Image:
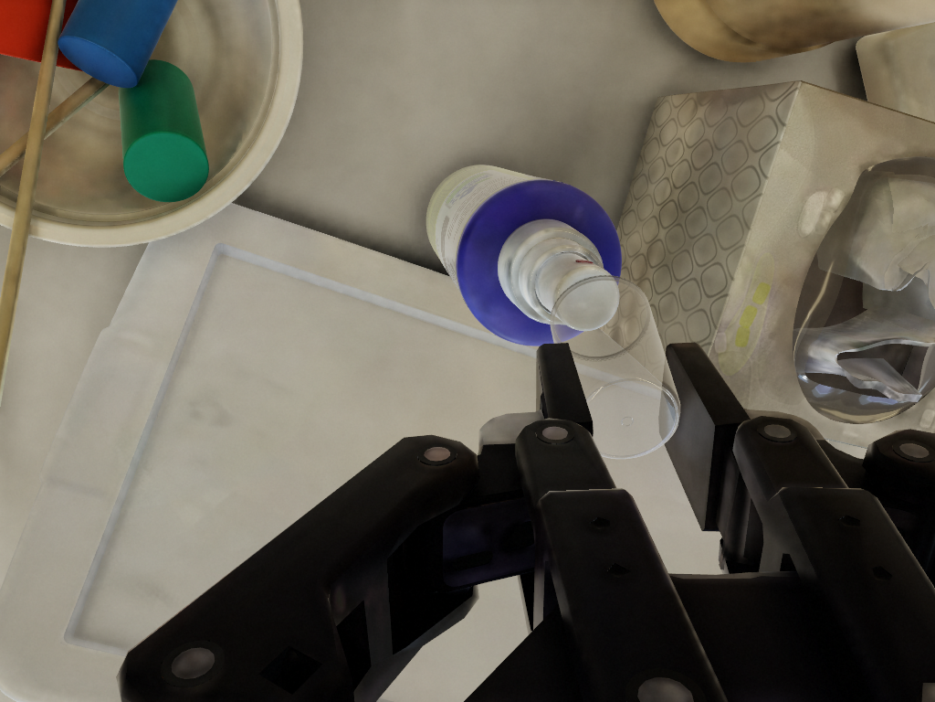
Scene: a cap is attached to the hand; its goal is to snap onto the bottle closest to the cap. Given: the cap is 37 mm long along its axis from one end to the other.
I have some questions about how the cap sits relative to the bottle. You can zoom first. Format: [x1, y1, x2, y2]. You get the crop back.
[490, 230, 730, 470]
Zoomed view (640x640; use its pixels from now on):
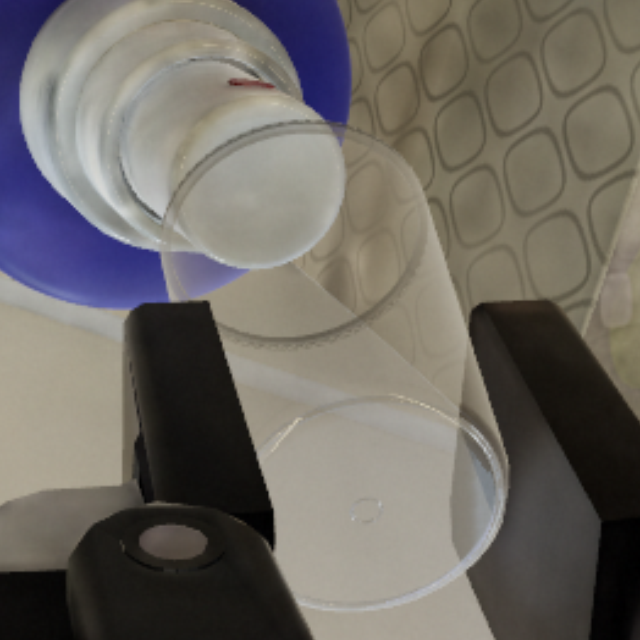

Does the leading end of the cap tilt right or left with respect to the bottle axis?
right

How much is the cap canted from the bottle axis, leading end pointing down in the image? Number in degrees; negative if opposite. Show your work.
Leading end at (293, 236)
30 mm back along its center line: (350, 451)
If it were straight, that would be at (407, 323)
The difference has a component of 134.7 px down in the image
At about 13.03 px/mm, that's 134.7 / 13.03 = 10.3 mm
Its rear end leans asin(10.3 / 30) = 20° that way, so its leading end points up in the image
Answer: -20

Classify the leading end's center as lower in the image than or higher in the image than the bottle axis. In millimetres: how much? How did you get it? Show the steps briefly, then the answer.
Leading end at (293, 236), bottle at (261, 184)
Gap along the axis ≈ 8.2 mm
Pushed straight on, it lands at (268, 217)
Its miss has a component of 32.9 px down in the image
Scale that way ≈ 10.98 px/mm
Offset = 32.9 / 10.98 = 3.0 mm
Answer: lower, 3.0 mm

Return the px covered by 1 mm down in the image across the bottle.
11.0

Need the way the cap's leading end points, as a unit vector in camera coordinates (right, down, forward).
[-0.01, -0.57, 0.82]
